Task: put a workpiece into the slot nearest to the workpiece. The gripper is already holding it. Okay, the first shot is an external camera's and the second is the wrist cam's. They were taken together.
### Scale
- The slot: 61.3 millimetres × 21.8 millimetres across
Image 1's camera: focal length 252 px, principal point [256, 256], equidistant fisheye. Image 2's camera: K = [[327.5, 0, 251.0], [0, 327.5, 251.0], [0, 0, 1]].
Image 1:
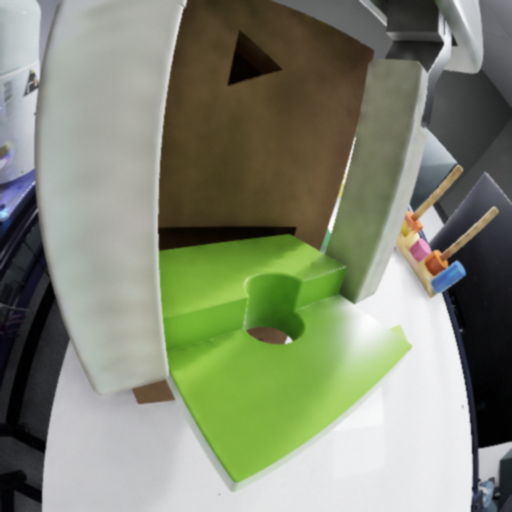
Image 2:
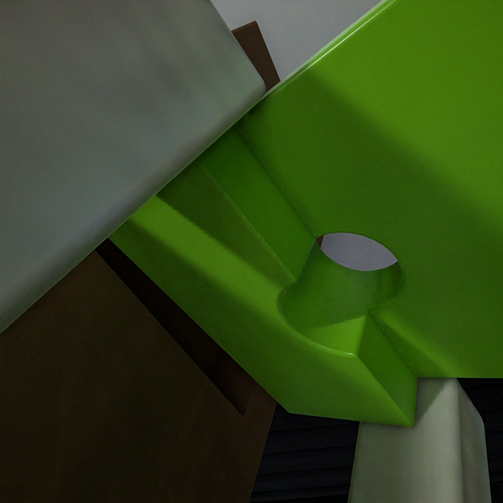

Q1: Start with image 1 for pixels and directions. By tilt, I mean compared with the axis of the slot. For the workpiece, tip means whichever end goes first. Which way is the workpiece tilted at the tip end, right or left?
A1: Left
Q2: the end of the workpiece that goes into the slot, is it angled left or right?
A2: left
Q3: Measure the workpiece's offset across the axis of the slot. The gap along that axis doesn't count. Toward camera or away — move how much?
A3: 0.6 mm toward the camera.
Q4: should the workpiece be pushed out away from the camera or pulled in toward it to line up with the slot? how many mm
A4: pulled in toward the camera, 0.6 mm
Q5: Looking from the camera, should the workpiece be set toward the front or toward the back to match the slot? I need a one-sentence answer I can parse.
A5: It should be set toward the front.
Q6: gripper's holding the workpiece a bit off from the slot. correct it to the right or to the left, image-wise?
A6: to the right
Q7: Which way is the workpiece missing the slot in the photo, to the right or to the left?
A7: It's missing it to the left.
